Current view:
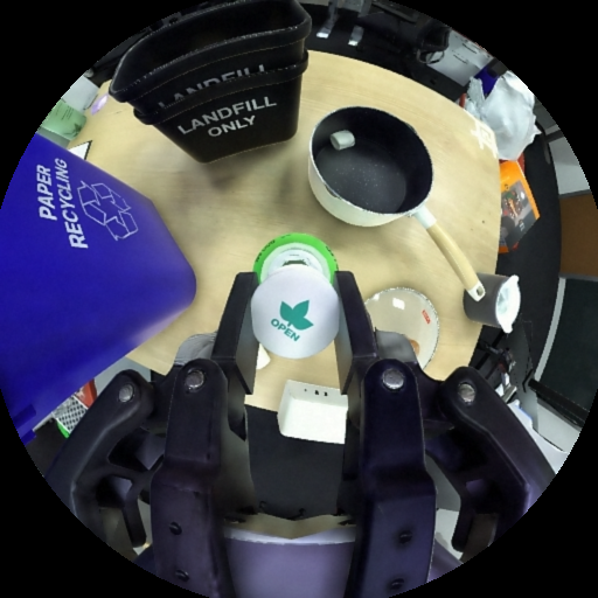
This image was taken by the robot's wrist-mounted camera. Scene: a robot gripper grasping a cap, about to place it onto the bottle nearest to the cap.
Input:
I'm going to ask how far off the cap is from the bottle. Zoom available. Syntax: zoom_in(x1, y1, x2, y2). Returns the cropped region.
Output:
zoom_in(250, 250, 370, 370)
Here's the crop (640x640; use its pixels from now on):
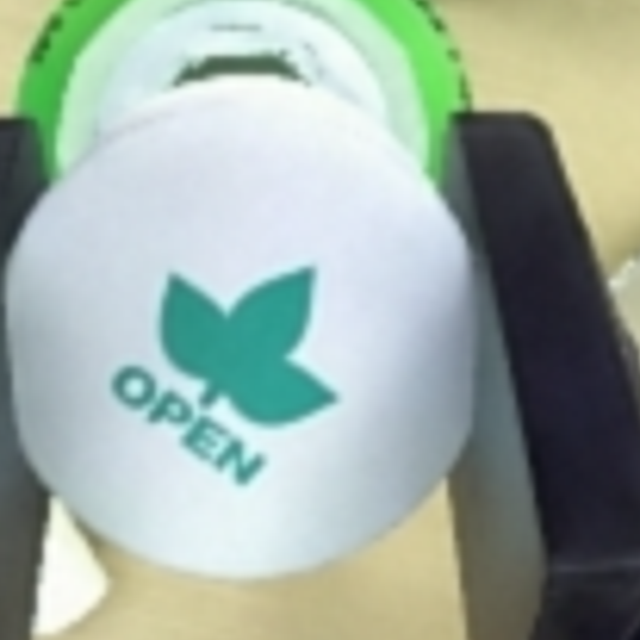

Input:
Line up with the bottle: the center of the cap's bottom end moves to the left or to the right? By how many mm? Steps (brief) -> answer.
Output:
Leading end at (247, 274), bottle at (239, 159)
Gap along the axis ≈ 18.2 mm
Pushed straight on, it lands at (248, 244)
Its miss has a component of 9.0 px to the right
Scale that way ≈ 11.06 px/mm
Offset = 9.0 / 11.06 = 0.8 mm
So: Left, 0.8 mm

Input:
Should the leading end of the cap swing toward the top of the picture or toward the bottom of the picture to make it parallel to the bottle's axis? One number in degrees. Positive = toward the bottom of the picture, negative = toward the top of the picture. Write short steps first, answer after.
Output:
Leading end at (247, 274)
20 mm back along its center line: (239, 352)
If it were straight, that would be at (244, 327)
The difference has a component of 25.0 px toward the bottom of the picture
At about 16.86 px/mm, that's 25.0 / 16.86 = 1.5 mm
Its tail end leans asin(1.5 / 20) = 4° that way, so its leading end points toward the top of the picture
So: 4

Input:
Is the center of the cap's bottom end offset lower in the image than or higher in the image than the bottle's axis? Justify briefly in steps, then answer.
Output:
Leading end at (247, 274), bottle at (239, 159)
Gap along the axis ≈ 18.2 mm
Pushed straight on, it lands at (248, 244)
Its miss has a component of 84.5 px toward the bottom of the picture
Scale that way ≈ 11.01 px/mm
Offset = 84.5 / 11.01 = 7.7 mm
So: Lower
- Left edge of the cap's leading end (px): (50, 273)
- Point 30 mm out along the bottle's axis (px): (232, 184)
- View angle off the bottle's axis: 3 degrees
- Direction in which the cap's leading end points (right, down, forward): [0.01, -0.21, 0.98]
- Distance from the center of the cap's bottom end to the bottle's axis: 7.7 mm
